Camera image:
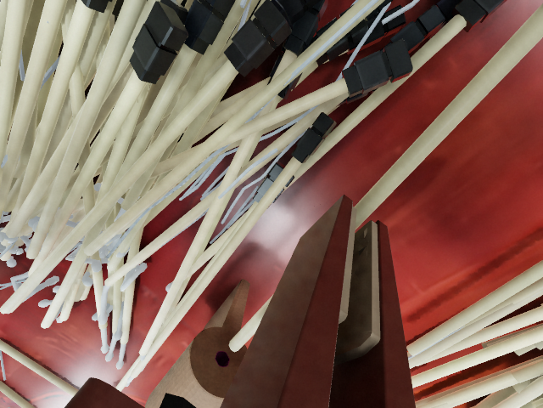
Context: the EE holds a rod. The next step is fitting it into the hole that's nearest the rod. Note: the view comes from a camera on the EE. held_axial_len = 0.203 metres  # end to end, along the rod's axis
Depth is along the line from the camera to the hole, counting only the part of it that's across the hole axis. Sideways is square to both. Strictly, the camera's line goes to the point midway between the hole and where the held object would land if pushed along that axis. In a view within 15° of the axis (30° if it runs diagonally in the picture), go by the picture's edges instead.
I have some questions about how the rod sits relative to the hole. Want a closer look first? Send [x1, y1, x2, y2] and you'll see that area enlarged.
[180, 300, 280, 400]
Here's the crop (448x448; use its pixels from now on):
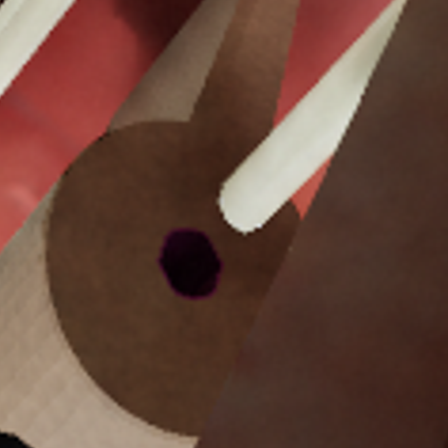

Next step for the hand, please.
Shift the rod 2.8 mm toward the camera. Then guide it straight in.
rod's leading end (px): [242, 205]
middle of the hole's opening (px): [190, 263]
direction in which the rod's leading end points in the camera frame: [-0.56, 0.74, 0.38]
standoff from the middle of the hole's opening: 6.8 mm
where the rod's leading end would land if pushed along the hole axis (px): [207, 243]
